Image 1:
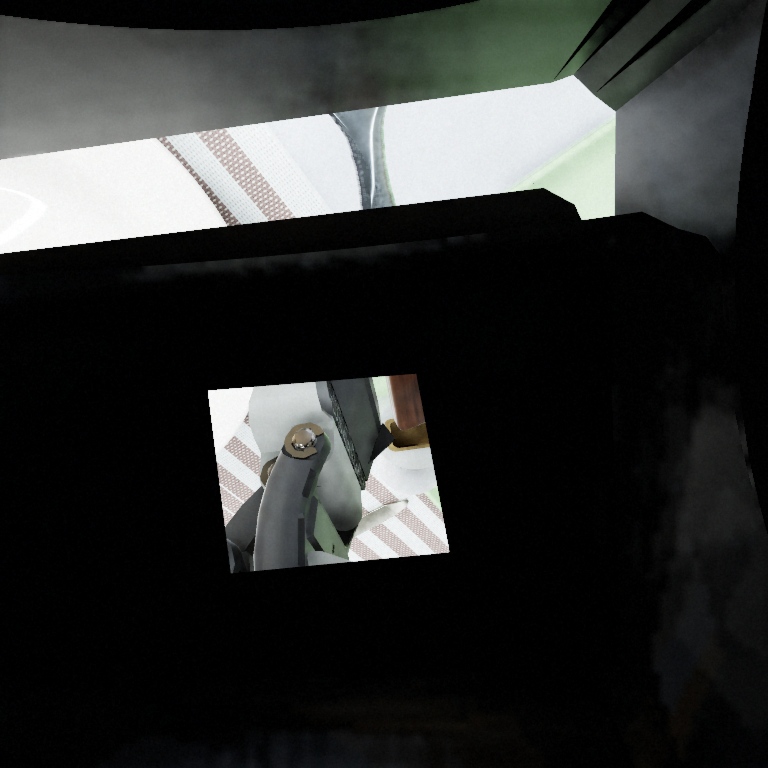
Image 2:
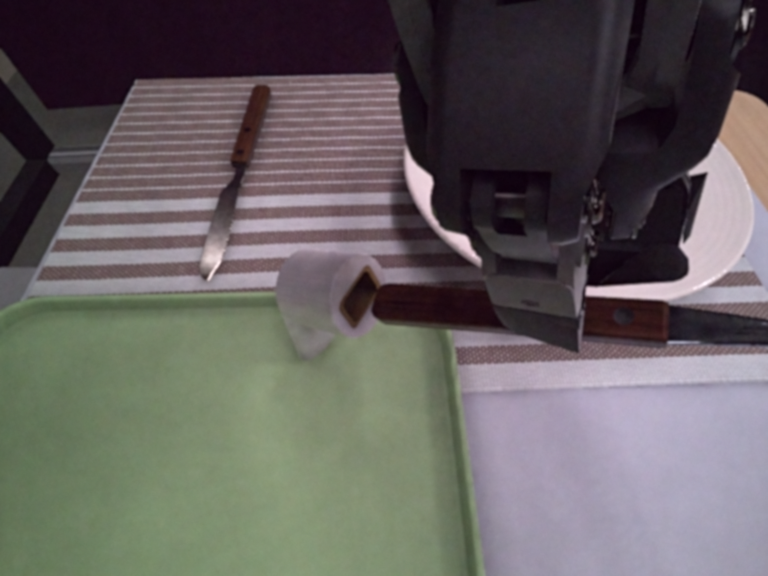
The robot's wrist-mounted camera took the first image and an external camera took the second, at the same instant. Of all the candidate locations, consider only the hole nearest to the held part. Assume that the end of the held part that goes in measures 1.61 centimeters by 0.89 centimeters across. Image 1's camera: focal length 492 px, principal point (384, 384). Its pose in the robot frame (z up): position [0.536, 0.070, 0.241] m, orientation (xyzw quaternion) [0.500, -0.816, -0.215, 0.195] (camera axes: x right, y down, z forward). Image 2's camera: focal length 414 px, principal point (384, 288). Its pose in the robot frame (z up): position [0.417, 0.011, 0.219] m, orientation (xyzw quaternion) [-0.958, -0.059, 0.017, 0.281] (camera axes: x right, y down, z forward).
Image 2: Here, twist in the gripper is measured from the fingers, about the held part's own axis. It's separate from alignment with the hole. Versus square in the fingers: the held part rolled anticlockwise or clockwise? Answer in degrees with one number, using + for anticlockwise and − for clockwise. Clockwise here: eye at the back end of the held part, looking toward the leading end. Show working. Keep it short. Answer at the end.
Across its leading end, its midline runs from (372, 317) to (382, 288)
Square in the fingers, that would run from (370, 315) to (384, 291)
So it's rolled about 19° anticlockwise
Answer: +19
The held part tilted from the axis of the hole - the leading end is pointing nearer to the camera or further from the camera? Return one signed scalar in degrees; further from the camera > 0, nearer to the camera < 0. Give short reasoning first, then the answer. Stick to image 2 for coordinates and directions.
If it were straight, the held part would be seen about 53° from end-on
It's seen about 57° from end-on
Its back end leans 57 - 53 = 4° further from the camera, so its leading end points nearer to the camera
Answer: -4
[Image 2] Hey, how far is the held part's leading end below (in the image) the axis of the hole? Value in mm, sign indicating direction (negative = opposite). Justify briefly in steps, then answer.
Leading end at (377, 303), hole at (360, 296)
Gap along the axis ≈ 7.5 mm
Pushed straight in, it lands at (363, 300)
Its miss has a component of 3.6 px toward the bottom of the picture
Scale that way ≈ 2.36 px/mm
Offset = 3.6 / 2.36 = 1.5 mm
Answer: +1.5
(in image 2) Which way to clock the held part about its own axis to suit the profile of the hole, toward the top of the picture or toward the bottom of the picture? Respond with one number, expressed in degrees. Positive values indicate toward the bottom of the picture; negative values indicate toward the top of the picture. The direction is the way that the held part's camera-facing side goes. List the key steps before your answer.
Across its leading end, its midline runs from (372, 317) to (382, 288)
Matched to the hole, that would run from (371, 315) to (383, 290)
So it's rolled about 14° toward the bottom of the picture
Answer: -14
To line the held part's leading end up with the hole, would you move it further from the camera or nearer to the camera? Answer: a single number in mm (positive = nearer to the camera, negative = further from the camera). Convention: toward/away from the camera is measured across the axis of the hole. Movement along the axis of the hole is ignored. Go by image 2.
+2.4
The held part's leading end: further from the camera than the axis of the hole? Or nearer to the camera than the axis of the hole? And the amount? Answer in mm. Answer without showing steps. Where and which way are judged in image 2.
Further, 2.4 mm
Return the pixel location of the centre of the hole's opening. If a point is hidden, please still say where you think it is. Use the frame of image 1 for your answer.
(413, 432)
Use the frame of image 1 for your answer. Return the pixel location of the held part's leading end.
(413, 419)
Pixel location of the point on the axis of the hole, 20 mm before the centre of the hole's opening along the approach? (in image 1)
(415, 411)
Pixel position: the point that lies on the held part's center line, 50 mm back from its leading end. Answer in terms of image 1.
(402, 356)
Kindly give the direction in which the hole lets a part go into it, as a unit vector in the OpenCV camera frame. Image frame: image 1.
[0.02, 0.51, 0.86]
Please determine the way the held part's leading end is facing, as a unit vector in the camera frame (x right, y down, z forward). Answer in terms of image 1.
[0.13, 0.50, 0.86]
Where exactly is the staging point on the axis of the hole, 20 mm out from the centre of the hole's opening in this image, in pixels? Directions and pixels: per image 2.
(399, 303)
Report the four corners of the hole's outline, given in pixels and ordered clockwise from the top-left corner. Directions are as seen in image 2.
(366, 268), (378, 288), (355, 324), (341, 305)
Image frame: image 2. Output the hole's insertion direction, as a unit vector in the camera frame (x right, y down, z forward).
[-0.79, -0.12, 0.60]
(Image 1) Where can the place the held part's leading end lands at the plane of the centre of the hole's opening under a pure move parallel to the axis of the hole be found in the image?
(412, 426)
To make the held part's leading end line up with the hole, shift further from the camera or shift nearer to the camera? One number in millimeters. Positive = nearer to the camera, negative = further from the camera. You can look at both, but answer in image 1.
+2.8
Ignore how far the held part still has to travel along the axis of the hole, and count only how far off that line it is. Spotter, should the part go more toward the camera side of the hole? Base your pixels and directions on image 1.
Yes
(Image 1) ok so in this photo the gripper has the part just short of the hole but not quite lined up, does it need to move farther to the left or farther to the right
farther to the right
